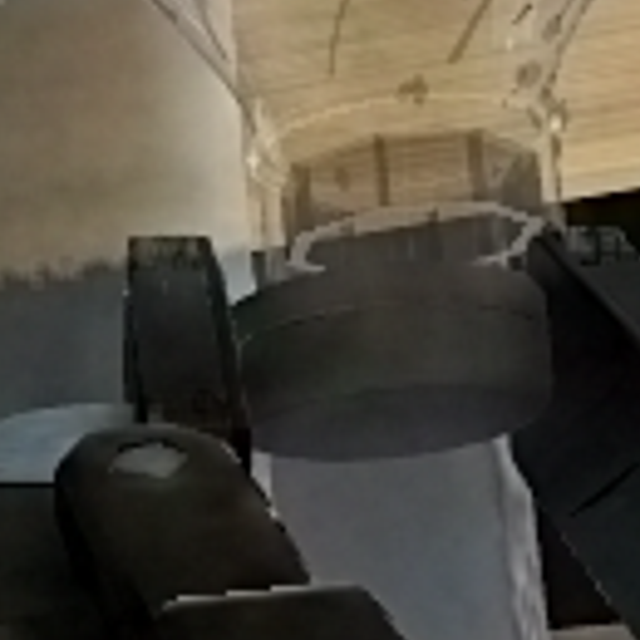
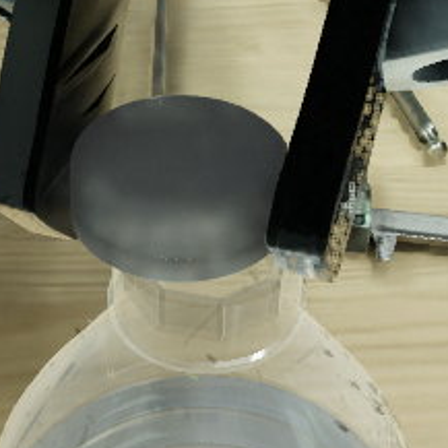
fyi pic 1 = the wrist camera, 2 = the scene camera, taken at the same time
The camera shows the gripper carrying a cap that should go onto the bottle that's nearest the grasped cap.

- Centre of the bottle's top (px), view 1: (413, 244)
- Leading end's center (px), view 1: (376, 312)
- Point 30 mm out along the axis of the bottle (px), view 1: (451, 611)
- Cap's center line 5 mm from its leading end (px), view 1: (382, 371)
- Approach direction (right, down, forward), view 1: [-0.05, -0.97, 0.24]
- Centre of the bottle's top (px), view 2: (208, 246)
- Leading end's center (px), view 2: (181, 212)
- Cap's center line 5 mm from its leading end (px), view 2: (181, 178)
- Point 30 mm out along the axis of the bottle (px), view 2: (214, 38)
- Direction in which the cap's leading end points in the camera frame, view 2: [-0.06, 0.84, 0.55]
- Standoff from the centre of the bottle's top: 0.0054 m
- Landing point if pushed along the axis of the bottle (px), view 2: (181, 245)
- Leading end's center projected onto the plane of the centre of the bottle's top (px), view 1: (370, 248)

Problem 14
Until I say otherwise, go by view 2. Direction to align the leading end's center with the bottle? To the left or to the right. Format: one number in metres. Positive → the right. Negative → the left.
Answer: 0.0034

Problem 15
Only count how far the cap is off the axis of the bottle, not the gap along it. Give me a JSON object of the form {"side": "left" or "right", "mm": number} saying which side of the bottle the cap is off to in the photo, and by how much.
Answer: {"side": "left", "mm": 3.4}

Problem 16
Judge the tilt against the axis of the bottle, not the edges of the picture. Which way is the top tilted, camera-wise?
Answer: Away from the camera.

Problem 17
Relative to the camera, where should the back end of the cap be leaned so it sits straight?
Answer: Toward the camera
